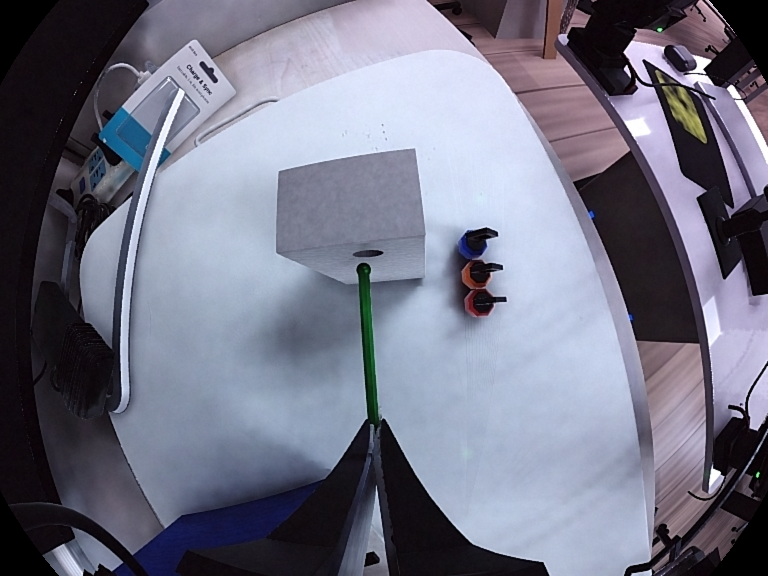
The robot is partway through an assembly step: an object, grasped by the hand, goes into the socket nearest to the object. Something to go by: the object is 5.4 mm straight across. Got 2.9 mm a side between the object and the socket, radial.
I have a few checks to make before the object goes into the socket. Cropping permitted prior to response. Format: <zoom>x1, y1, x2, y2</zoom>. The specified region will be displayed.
<zoom>290, 240, 410, 360</zoom>
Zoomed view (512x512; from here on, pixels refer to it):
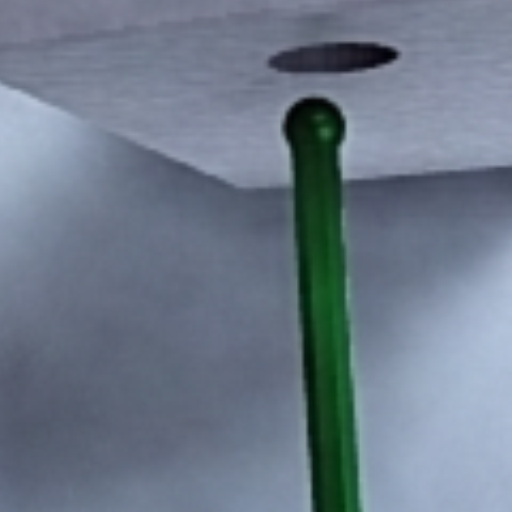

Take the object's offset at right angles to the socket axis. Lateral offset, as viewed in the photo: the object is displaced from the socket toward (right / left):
Left

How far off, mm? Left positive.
1.9 mm

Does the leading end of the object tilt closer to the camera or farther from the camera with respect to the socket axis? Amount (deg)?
0 degrees

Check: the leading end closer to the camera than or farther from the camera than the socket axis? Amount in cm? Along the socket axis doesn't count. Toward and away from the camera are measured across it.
Farther, 0.38 cm

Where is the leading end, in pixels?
(312, 97)

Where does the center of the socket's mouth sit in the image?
(332, 59)

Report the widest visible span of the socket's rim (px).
133 px

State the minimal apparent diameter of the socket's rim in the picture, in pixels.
30 px

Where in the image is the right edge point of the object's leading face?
(340, 95)

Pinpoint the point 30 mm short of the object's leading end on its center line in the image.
(333, 449)

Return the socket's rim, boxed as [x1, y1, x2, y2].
[266, 43, 399, 74]

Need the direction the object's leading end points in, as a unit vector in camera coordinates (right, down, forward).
[-0.06, -0.99, 0.12]

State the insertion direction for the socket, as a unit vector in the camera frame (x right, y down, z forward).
[-0.07, -0.99, 0.11]

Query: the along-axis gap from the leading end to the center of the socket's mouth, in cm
0.23 cm

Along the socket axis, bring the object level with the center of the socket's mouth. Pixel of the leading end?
(311, 70)

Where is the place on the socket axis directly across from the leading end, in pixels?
(334, 86)

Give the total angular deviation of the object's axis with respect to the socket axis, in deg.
1 degree
